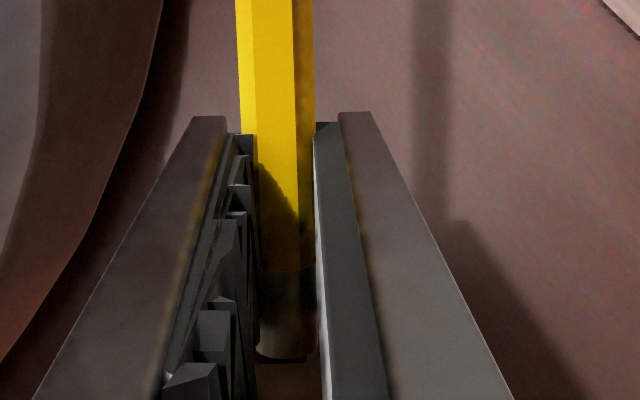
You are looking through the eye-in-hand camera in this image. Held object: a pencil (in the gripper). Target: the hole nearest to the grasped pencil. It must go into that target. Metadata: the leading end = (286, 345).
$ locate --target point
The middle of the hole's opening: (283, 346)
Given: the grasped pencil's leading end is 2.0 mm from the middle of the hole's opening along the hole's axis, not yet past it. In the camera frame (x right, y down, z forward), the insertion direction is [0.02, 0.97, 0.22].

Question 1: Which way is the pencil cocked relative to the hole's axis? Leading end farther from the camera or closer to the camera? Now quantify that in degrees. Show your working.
If it were straight, the pencil would be seen about 66° from end-on
It's seen about 67° from end-on
Its rear end leans 67 - 66 = 1° farther from the camera, so its leading end points closer to the camera
=> closer, 1°
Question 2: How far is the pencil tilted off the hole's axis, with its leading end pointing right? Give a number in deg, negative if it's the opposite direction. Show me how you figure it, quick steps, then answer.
Leading end at (286, 345)
30 mm back along its center line: (276, 81)
If it were straight, that would be at (278, 81)
The difference has a component of 1.9 px left
At about 9.46 px/mm, that's 1.9 / 9.46 = 0.2 mm
Its rear end leans asin(0.2 / 30) = 0° that way
=> 0
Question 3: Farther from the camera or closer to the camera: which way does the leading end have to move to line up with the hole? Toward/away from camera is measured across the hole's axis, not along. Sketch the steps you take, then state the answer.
Leading end at (286, 345), hole at (283, 346)
Gap along the axis ≈ 2.0 mm
Pushed straight in, it lands at (287, 361)
Its miss has a component of 15.1 px closer to the camera
Scale that way ≈ 3.61 px/mm
Offset = 15.1 / 3.61 = 4.2 mm
=> farther
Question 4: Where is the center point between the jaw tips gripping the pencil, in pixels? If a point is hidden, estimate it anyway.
(285, 197)
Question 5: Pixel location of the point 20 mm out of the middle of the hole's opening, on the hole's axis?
(278, 184)
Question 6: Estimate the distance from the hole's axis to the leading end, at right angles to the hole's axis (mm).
4.2 mm
